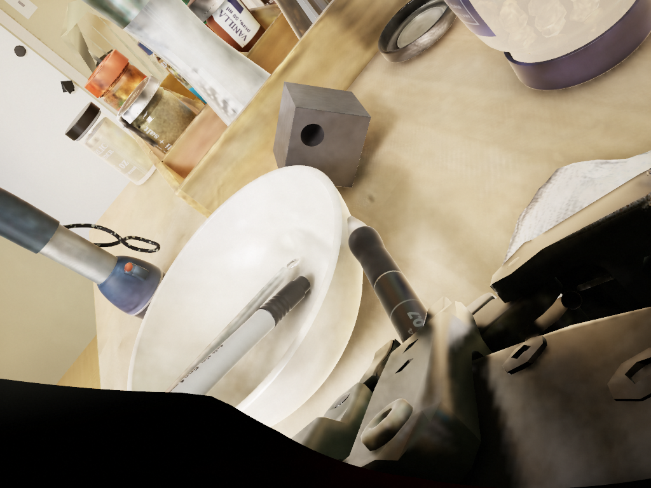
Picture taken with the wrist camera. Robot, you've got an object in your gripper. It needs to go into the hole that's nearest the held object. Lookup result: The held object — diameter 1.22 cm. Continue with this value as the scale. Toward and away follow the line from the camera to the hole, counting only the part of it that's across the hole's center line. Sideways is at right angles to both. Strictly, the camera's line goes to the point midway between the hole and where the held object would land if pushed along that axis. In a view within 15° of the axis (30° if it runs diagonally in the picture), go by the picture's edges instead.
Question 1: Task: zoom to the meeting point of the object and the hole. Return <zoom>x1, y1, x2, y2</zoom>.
<zoom>190, 60, 460, 330</zoom>
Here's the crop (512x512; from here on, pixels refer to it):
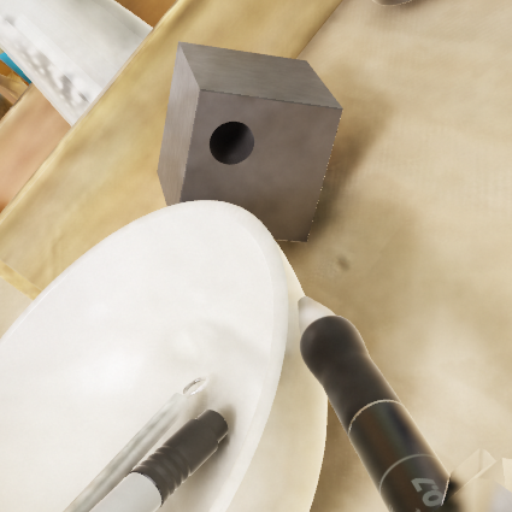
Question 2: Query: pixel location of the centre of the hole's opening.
[232, 143]
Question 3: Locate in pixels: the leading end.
[304, 301]
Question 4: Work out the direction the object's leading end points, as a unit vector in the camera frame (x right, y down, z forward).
[-0.25, -0.52, 0.81]
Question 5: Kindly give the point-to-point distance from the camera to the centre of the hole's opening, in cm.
28.1 cm
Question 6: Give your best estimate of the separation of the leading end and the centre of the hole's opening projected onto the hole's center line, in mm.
92.9
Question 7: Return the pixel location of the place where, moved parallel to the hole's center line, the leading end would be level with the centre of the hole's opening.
[225, 131]
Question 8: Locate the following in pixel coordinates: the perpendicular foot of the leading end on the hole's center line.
[312, 315]
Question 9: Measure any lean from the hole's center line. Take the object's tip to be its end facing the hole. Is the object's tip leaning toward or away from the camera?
It's leaning away from the camera.
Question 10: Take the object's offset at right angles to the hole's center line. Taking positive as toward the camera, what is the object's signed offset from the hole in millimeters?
+4.4 mm
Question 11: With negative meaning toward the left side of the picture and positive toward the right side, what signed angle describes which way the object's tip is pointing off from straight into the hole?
-3°
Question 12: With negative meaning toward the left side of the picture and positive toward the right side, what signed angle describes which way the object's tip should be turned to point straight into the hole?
+3°
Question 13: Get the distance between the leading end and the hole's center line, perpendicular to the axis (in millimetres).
4.4
